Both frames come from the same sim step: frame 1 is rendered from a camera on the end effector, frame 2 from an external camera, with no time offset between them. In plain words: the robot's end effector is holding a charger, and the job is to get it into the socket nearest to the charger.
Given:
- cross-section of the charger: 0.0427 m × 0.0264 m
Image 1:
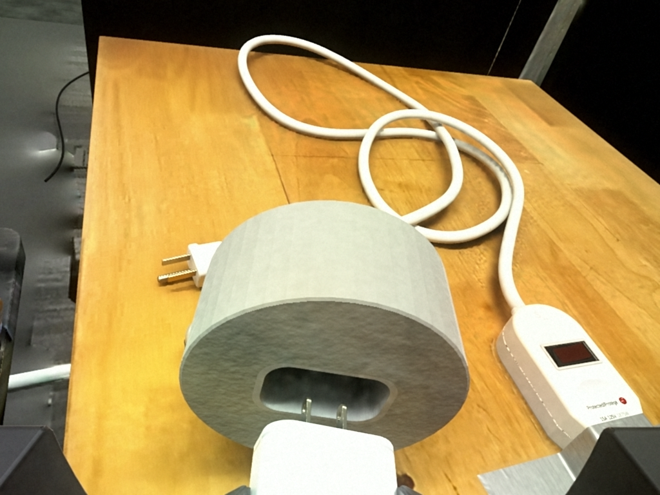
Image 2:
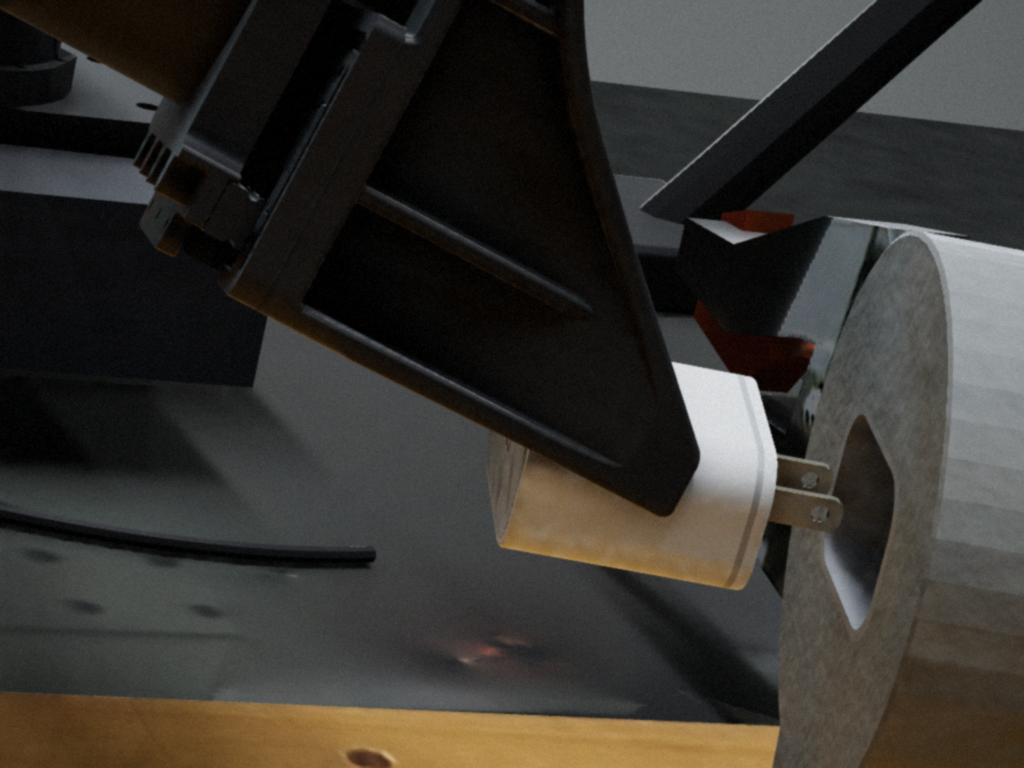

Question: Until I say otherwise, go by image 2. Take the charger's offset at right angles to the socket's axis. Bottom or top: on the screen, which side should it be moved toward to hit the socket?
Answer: bottom

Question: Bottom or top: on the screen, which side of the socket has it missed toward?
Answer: top
